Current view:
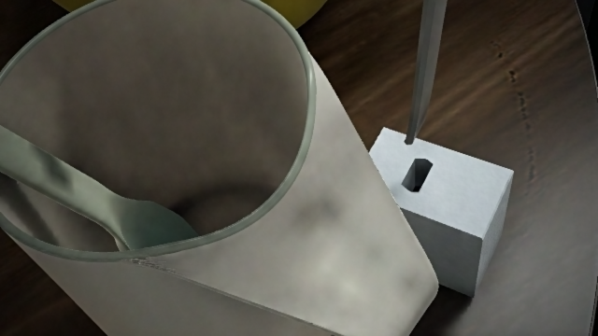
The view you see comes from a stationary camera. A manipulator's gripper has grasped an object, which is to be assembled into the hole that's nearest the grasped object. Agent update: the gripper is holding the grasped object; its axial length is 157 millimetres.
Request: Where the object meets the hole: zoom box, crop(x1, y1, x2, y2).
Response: crop(300, 40, 480, 220)
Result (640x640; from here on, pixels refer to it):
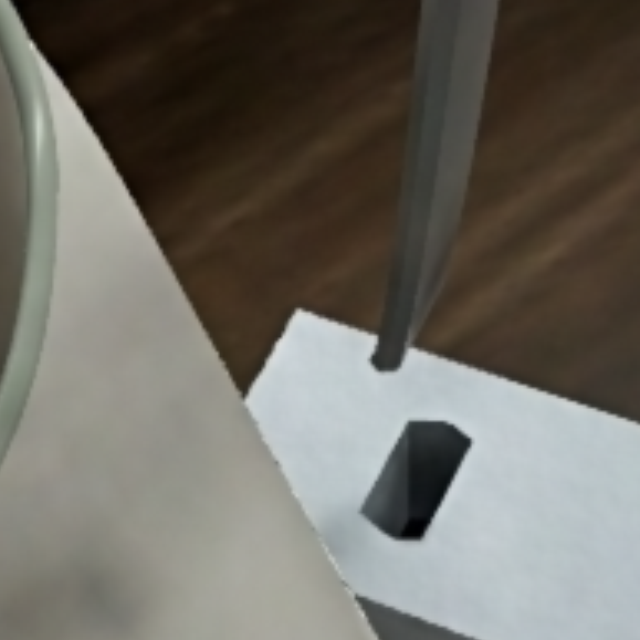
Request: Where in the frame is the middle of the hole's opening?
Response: [415, 478]
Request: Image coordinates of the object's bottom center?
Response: [405, 329]
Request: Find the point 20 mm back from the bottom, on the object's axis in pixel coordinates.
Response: [426, 179]
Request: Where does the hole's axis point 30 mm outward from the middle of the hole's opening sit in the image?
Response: [415, 256]
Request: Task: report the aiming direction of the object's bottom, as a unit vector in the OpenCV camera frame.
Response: [0.06, 0.51, 0.86]
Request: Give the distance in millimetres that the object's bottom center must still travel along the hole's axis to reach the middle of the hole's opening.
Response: 16.7 mm
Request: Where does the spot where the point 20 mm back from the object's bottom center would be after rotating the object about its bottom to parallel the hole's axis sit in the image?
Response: [403, 165]
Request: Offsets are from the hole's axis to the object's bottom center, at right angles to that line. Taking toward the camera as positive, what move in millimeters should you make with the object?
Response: 3.2 mm
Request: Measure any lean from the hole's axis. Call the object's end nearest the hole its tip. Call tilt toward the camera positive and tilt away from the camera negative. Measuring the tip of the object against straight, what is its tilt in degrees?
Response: -4°
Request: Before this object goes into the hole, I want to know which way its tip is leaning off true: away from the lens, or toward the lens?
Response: Away from the lens
